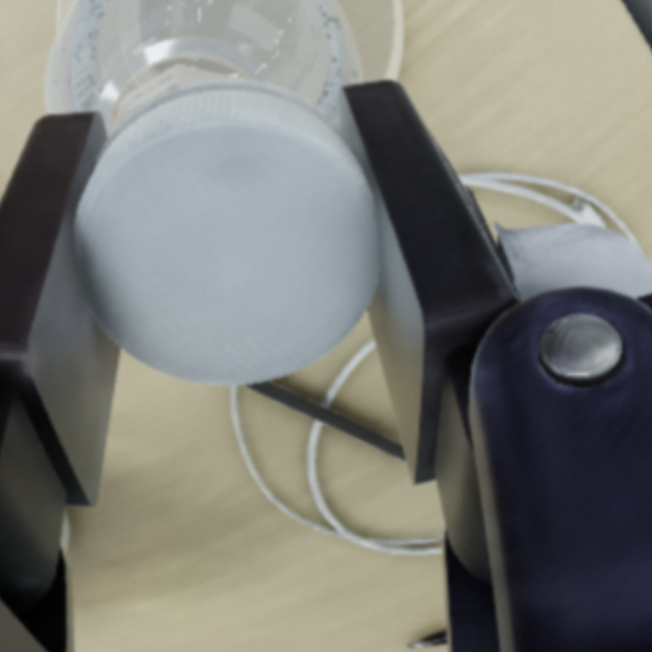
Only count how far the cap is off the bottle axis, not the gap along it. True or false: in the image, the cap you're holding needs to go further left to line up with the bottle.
True
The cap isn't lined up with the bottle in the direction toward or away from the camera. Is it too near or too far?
Too near
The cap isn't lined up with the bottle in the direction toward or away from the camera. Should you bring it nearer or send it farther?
Farther
